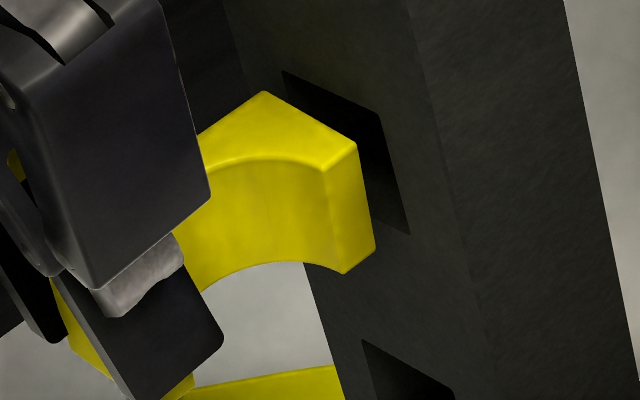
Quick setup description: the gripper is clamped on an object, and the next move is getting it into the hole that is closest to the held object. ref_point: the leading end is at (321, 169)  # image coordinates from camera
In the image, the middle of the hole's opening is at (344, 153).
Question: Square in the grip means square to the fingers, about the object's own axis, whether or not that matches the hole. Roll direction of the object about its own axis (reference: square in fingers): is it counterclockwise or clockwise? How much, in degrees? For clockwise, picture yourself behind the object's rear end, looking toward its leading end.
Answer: clockwise, 12°
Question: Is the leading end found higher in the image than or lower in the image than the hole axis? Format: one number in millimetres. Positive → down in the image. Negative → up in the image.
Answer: -0.2
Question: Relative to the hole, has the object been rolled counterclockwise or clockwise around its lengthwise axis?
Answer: clockwise
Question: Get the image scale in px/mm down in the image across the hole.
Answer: 4.8
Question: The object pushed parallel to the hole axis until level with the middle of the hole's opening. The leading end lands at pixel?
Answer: (343, 153)
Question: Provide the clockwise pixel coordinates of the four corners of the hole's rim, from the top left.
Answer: (277, 66), (378, 114), (412, 240), (314, 188)
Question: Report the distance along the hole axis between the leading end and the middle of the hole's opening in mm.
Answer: 6.4 mm
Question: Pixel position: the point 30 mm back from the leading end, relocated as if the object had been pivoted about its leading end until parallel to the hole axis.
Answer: (212, 249)
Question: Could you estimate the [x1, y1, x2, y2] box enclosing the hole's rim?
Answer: [277, 66, 412, 240]
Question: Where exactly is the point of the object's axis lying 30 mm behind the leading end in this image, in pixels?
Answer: (213, 248)
